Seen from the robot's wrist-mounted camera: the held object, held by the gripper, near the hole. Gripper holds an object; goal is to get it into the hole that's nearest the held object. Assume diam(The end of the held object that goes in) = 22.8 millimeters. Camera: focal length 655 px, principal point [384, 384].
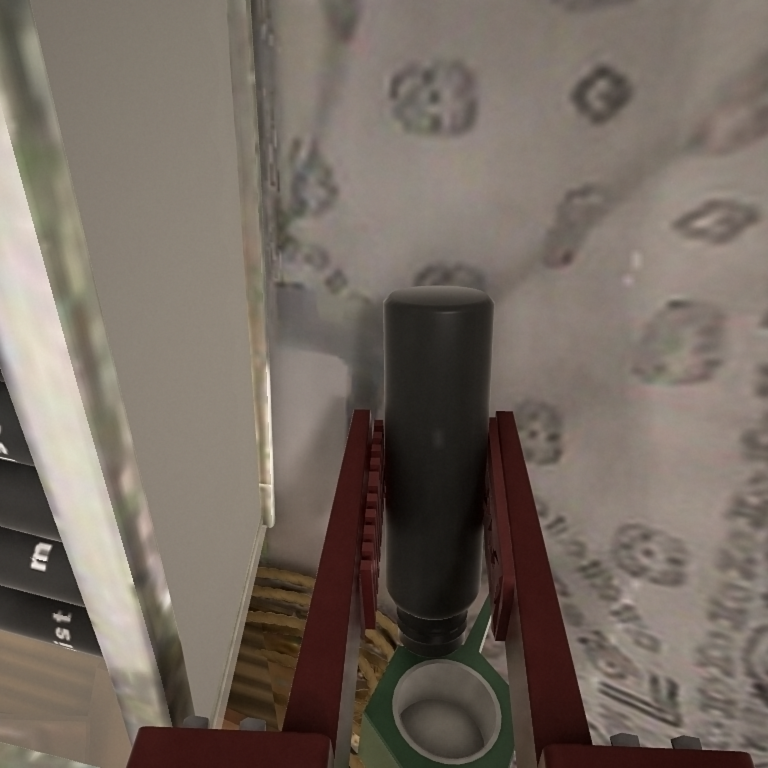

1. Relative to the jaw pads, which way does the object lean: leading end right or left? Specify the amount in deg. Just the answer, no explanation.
0°

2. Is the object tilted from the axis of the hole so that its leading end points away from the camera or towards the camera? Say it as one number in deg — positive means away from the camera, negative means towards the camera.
-12

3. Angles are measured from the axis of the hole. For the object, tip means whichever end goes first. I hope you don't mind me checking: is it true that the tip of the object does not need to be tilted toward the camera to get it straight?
Yes

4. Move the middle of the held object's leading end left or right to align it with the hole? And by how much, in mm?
7.5 mm right

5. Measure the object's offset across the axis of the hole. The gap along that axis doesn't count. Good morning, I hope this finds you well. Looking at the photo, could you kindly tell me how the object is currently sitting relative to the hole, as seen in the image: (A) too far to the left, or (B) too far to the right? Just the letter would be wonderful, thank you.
A

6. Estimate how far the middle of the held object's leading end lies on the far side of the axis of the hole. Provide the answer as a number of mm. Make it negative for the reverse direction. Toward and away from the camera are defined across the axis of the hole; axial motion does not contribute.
12.5

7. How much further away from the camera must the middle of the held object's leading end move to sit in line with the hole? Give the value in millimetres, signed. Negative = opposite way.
-12.5

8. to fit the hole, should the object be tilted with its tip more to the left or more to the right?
left

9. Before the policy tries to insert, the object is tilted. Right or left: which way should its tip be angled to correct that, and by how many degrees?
Left, 9 degrees

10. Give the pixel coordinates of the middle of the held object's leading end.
[431, 635]

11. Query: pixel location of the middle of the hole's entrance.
[446, 708]

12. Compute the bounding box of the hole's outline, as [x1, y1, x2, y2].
[397, 663, 495, 758]

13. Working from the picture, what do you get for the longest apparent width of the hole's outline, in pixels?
104

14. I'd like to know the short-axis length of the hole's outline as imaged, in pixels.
90

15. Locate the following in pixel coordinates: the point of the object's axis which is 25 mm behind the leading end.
[432, 550]

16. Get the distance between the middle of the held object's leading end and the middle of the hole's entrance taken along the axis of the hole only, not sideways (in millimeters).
8.1

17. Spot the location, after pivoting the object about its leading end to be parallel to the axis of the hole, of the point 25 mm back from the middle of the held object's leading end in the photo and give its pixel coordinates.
[445, 567]

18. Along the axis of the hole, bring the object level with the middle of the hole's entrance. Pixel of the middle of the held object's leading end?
[427, 655]
